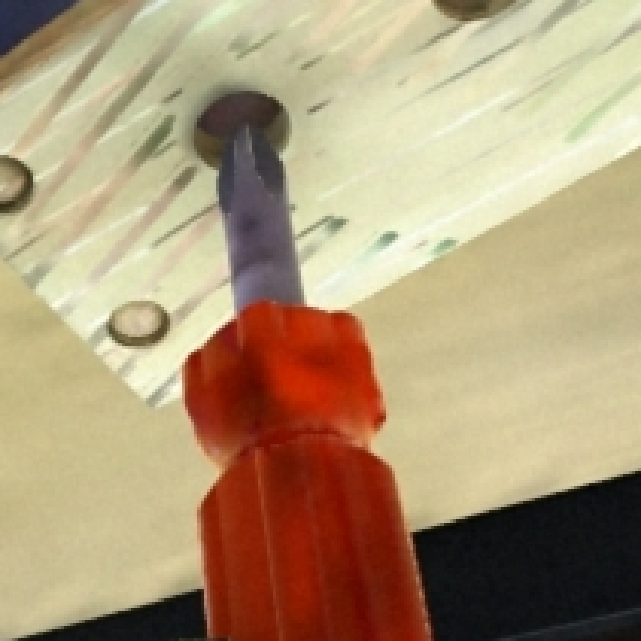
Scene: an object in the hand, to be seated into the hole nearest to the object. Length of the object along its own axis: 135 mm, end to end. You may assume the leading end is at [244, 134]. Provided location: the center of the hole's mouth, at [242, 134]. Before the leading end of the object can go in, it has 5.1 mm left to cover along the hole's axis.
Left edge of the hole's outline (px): [195, 144]
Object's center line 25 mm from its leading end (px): [258, 234]
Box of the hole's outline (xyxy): [195, 92, 290, 174]
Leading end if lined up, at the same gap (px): [246, 154]
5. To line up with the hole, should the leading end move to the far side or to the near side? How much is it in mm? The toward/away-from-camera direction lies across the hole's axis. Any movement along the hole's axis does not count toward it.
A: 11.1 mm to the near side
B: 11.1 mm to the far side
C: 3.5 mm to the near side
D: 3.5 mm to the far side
D
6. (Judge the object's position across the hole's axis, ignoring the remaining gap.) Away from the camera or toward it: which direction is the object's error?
Toward the camera.
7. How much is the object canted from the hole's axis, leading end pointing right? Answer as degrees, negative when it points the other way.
+1
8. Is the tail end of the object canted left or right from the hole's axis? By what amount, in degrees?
1° left
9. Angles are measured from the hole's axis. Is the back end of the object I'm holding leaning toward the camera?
Yes.
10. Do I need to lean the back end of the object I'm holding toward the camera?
No.
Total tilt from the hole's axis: 3°
